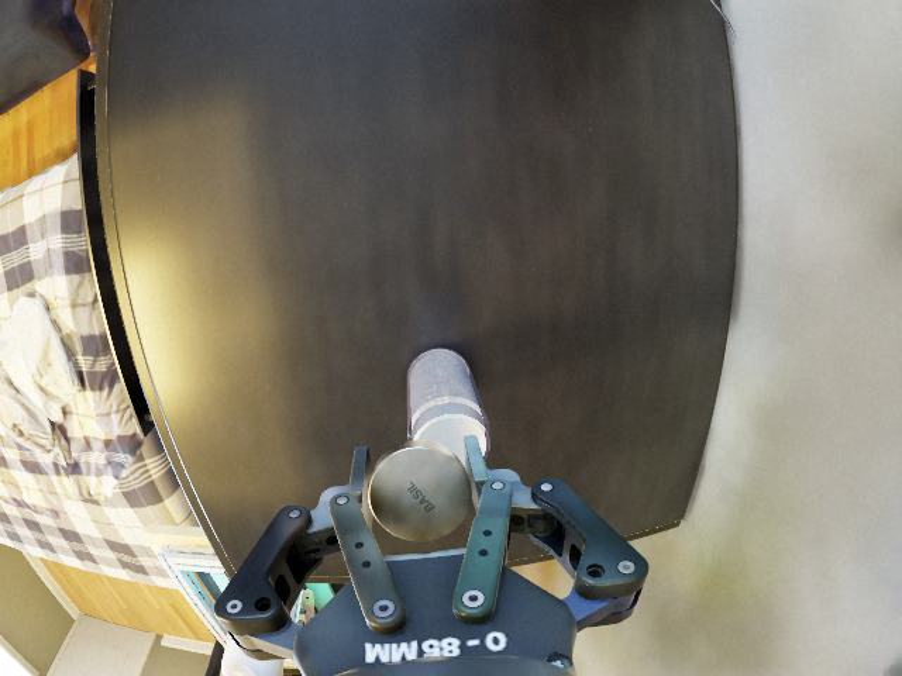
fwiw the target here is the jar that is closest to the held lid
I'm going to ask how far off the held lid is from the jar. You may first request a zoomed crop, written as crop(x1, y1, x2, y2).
crop(280, 290, 560, 570)
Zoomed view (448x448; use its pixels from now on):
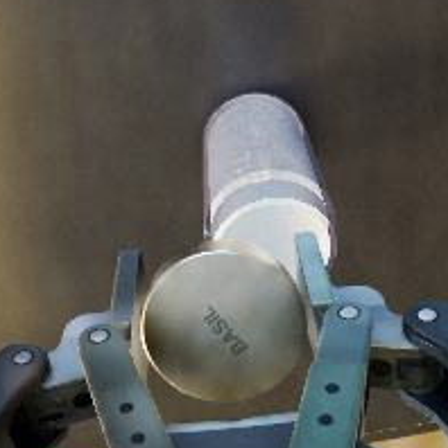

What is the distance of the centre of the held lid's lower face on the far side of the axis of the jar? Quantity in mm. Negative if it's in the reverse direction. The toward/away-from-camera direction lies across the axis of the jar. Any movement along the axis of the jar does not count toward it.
3

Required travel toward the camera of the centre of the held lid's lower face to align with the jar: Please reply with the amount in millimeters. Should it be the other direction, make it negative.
3

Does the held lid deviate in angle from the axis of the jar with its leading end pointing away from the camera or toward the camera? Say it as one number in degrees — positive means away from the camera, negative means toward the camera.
20

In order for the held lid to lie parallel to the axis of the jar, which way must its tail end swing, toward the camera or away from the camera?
Away
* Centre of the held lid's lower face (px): (223, 313)
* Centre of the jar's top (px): (271, 231)
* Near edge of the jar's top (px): (265, 175)
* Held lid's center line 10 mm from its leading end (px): (223, 325)
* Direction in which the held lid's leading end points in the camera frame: [-0.07, 0.01, 1.00]
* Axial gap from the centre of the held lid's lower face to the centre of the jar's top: 36 mm
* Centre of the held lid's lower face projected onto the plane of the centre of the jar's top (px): (219, 245)
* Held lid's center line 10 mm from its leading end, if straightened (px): (224, 336)
